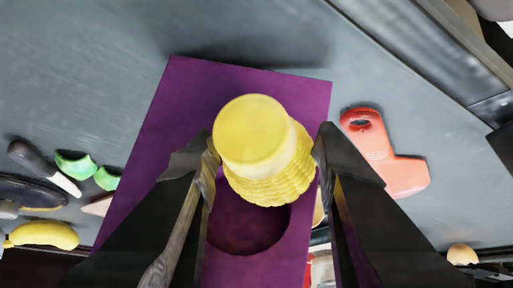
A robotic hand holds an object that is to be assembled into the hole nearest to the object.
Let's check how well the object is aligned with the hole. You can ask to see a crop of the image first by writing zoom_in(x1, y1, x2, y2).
zoom_in(170, 18, 440, 288)
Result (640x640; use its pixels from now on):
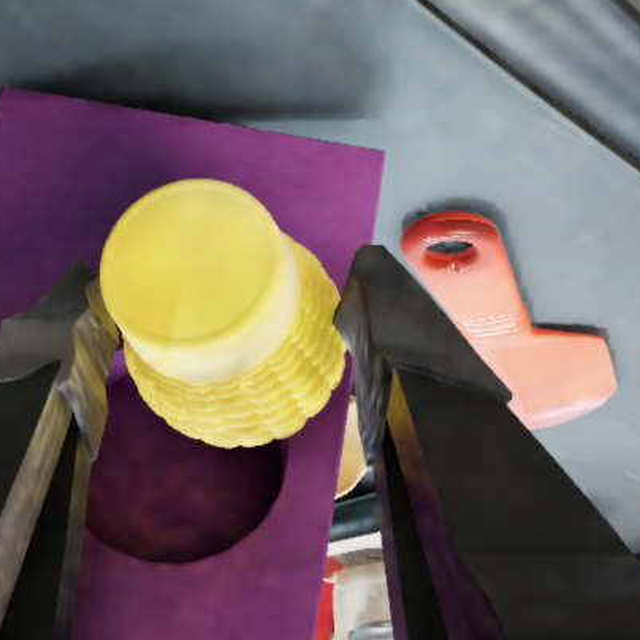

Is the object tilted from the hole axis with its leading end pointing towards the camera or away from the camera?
Away

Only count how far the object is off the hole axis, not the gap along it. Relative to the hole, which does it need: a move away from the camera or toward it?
toward

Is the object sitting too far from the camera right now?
Yes

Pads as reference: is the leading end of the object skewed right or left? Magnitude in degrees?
9 degrees right

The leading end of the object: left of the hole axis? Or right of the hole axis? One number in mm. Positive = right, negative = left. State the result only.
12.3

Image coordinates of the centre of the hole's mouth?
[172, 443]

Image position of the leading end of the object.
[241, 343]

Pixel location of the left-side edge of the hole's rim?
[55, 442]

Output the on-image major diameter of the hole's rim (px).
233

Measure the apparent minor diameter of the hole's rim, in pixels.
224

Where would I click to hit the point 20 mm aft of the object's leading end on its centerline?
[217, 306]

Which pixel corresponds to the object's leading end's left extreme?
[140, 350]

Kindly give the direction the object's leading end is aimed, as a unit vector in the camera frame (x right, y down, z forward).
[0.23, 0.34, 0.91]

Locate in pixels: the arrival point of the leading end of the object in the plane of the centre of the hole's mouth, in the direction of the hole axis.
[240, 356]

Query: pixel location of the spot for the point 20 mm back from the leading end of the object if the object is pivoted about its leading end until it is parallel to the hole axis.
[246, 294]
